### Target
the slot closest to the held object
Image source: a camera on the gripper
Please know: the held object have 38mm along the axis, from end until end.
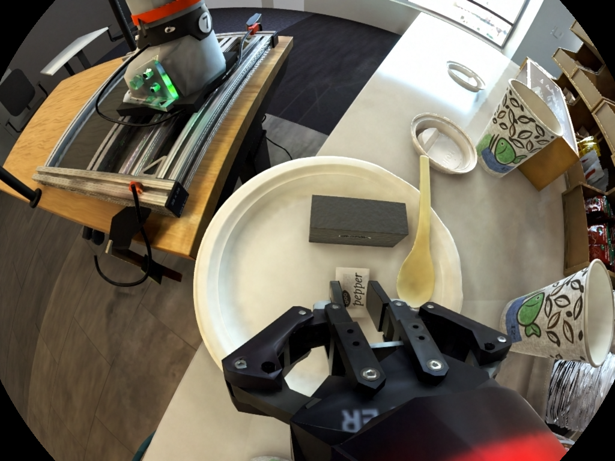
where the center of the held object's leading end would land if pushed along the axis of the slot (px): (353, 239)

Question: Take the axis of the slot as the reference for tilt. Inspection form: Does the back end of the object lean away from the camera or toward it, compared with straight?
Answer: The back end leans 2.9° away from the camera.
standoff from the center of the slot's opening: 24 mm
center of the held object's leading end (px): (353, 267)
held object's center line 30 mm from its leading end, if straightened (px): (352, 306)

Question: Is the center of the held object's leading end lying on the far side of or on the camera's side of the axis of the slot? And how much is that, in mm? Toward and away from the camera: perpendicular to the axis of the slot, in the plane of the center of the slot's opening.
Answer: Can't tell exactly from this view: probably between 4 mm to the far side and 14 mm to the far side. I'd look again from closer, or from another side.
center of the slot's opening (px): (352, 236)
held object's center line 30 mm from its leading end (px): (351, 306)
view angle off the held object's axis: 80.9 degrees
